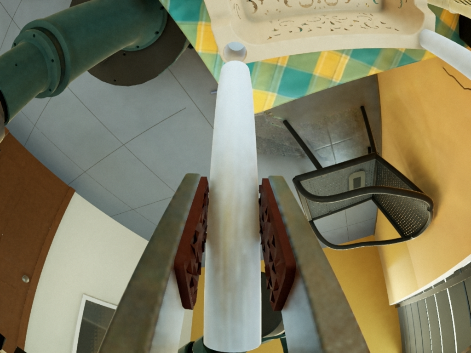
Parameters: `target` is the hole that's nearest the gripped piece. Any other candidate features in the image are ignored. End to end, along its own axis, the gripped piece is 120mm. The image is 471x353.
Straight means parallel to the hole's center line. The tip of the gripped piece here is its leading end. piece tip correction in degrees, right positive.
3.7
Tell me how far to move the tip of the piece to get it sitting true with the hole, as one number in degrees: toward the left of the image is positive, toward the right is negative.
-3.7°
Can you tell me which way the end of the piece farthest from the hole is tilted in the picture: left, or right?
Right
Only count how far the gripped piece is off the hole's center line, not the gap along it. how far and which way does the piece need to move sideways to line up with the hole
1.7 mm left
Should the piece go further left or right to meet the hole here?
left
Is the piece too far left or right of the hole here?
right
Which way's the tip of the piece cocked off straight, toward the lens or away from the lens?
Toward
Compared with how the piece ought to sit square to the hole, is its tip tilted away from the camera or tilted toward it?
Toward it
